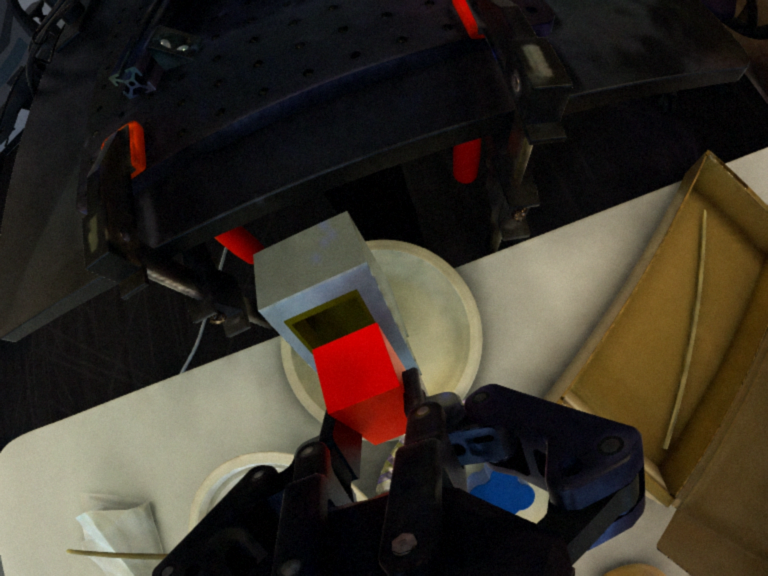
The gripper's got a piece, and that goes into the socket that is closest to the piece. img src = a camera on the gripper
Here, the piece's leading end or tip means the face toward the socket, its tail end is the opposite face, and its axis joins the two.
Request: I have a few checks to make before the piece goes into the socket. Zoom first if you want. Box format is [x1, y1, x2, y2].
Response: [240, 200, 490, 450]
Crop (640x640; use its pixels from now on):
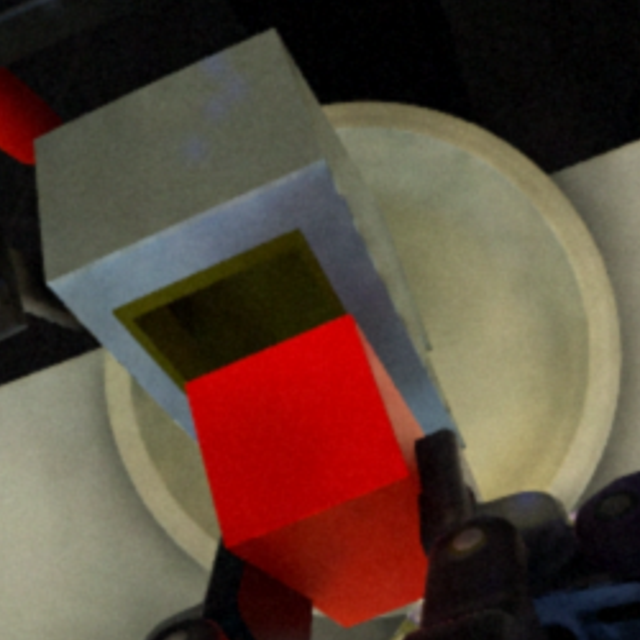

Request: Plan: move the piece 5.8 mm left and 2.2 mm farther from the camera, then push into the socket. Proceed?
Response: No. Swing the piece's tail end 4° closer to the camera, pivoting on its leading end. Then make that move, and guide it straight in.

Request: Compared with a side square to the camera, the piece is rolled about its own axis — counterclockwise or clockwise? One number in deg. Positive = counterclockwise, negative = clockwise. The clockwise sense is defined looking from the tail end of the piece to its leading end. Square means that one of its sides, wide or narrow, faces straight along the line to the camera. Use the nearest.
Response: +10
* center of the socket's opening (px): [276, 371]
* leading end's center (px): [324, 420]
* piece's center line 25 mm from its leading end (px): [365, 543]
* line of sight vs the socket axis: 55°
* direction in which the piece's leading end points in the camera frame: [-0.30, -0.74, 0.61]
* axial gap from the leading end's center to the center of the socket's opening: 14.9 mm
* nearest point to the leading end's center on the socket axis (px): [295, 436]
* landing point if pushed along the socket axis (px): [303, 356]
